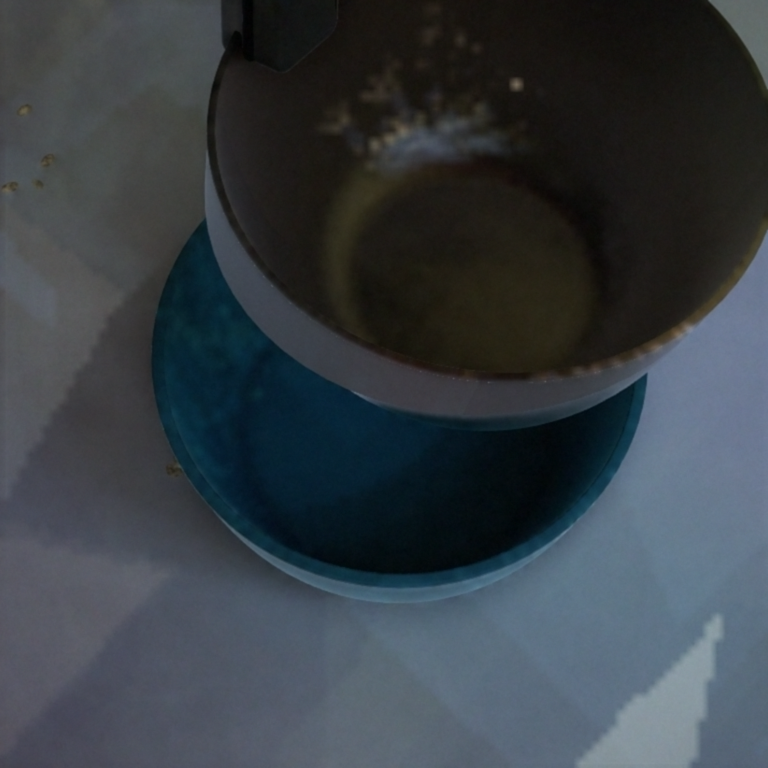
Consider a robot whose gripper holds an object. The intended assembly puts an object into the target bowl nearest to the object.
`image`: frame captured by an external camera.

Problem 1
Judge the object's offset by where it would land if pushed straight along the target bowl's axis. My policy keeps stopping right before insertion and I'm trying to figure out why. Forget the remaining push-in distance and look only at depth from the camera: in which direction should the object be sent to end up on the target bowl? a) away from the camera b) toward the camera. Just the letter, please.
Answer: b
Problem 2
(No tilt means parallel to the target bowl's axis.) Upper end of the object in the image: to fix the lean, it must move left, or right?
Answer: left
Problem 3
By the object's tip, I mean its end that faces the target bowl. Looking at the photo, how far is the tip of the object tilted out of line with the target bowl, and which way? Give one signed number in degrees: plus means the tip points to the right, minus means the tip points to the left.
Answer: -2°
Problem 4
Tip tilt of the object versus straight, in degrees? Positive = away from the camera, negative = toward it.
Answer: -6°
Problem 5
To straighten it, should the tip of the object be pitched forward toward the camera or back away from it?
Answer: The tip should be pitched back away from the camera.
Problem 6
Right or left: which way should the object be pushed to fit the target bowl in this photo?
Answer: It should be pushed to the left.
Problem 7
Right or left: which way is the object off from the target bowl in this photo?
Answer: It's off to the right.
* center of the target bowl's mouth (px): (399,346)
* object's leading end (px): (468,283)
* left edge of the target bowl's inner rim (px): (164,333)
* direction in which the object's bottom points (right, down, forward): [-0.05, 0.47, 0.88]
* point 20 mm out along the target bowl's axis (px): (400,311)
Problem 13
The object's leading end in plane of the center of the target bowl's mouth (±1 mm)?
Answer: no
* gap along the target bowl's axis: 15 mm
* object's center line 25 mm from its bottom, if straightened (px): (473,232)
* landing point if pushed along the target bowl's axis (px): (466,310)
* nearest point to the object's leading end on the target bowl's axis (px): (400,320)
